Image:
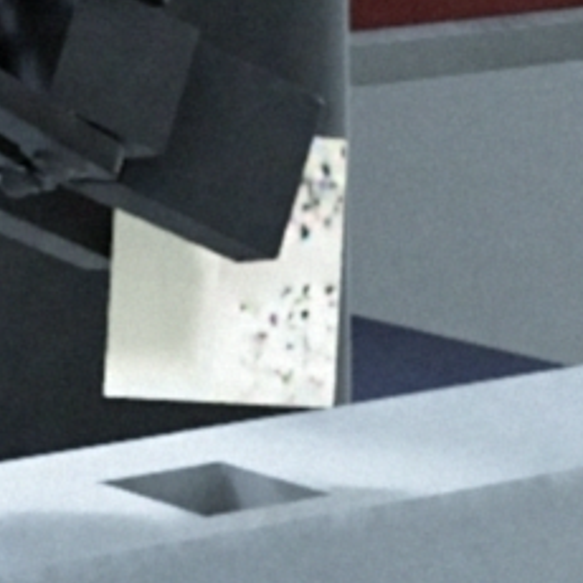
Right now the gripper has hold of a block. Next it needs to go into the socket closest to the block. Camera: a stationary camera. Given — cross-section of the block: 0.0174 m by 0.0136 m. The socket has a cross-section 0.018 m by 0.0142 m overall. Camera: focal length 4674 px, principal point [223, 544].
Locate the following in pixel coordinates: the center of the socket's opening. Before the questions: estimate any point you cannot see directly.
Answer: [213, 488]
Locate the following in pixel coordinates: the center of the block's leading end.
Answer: [218, 400]
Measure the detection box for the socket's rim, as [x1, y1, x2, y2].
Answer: [94, 460, 334, 517]
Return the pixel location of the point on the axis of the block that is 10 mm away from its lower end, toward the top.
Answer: [224, 290]
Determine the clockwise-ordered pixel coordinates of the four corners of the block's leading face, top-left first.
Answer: [101, 394], [215, 400], [335, 407], [220, 401]
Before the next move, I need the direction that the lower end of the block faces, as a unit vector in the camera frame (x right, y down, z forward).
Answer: [-0.06, 1.00, 0.03]
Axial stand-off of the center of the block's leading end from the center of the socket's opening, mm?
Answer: 8.5 mm
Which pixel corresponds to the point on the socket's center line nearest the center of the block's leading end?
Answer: [211, 397]
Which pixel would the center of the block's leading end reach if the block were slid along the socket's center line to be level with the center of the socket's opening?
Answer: [219, 492]
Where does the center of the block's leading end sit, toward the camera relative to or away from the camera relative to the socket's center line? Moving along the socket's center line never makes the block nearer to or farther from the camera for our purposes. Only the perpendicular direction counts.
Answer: Toward
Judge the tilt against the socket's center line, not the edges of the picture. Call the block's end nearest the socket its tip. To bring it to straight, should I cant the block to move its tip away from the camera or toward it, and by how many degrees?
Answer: Tip away from the camera, 12°
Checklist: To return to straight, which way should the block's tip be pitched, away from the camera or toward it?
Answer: The tip should be pitched 12° away from the camera.
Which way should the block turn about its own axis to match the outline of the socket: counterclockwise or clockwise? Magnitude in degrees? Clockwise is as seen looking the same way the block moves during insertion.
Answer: Clockwise, 1°
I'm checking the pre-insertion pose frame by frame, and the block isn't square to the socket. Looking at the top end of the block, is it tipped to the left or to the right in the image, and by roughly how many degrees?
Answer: To the right, about 4°
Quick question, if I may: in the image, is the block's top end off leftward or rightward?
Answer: It is off 4° rightward.
